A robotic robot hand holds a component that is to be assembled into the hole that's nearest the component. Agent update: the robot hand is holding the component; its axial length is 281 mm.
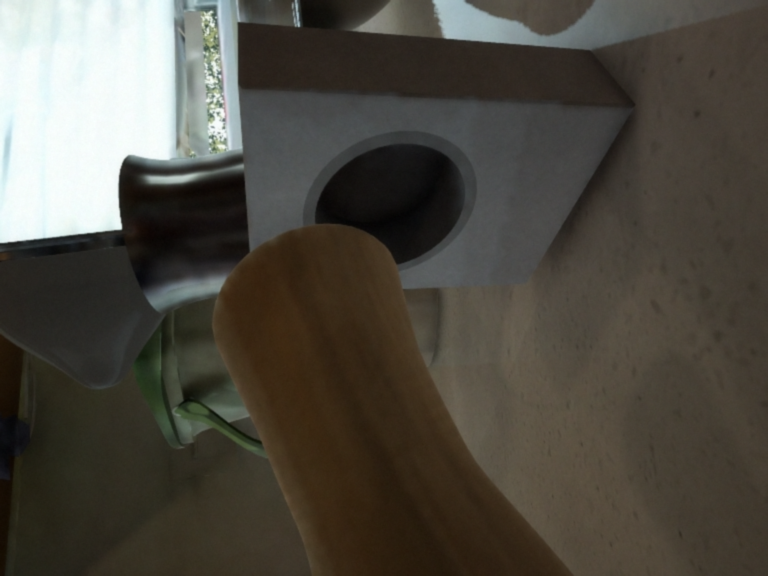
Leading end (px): [302, 291]
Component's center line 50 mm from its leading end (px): [395, 507]
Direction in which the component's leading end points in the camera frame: [-0.40, -0.72, 0.56]
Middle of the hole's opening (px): [390, 213]
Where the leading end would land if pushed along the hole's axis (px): [293, 201]
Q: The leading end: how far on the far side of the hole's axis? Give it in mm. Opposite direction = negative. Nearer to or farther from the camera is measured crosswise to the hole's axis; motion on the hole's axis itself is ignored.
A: -10.7
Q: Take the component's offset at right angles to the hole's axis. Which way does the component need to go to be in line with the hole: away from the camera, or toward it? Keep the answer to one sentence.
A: It needs to go away from the camera.
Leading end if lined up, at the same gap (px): [412, 297]
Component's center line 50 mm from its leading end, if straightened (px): [326, 530]
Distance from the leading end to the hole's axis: 27.3 mm
